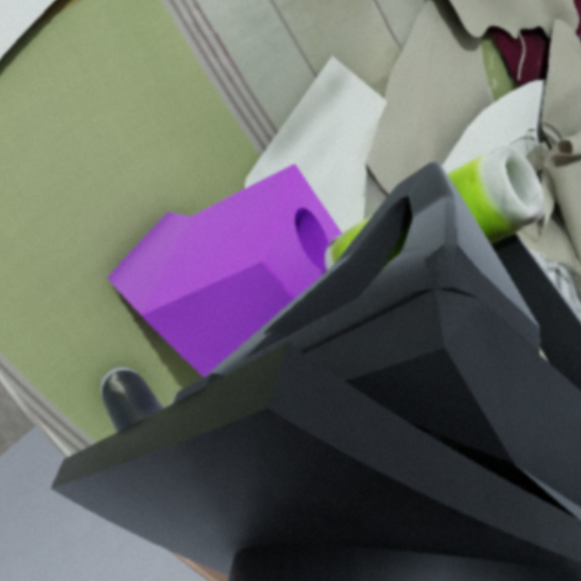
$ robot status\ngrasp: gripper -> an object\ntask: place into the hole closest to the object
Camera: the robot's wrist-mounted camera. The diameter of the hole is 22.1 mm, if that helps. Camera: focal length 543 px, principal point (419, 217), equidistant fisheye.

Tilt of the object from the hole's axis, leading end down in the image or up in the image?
down
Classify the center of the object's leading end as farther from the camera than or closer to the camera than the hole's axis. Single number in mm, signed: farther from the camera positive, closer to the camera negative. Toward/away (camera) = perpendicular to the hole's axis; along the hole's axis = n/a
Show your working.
Leading end at (348, 267), hole at (313, 238)
Gap along the axis ≈ 10.6 mm
Pushed straight in, it lands at (320, 279)
Its miss has a component of 9.7 px closer to the camera
Scale that way ≈ 1.24 px/mm
Offset = 9.7 / 1.24 = 7.8 mm
Answer: -7.8
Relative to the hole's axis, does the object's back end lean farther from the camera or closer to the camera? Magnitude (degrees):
23° closer
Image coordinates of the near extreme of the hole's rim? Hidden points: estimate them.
(300, 242)
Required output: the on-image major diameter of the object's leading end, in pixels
66
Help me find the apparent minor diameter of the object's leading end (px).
46
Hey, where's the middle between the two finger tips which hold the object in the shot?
(450, 201)
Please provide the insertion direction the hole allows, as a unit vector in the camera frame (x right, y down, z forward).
[-0.90, 0.38, 0.21]
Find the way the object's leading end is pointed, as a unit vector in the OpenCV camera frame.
[-0.73, 0.37, 0.58]
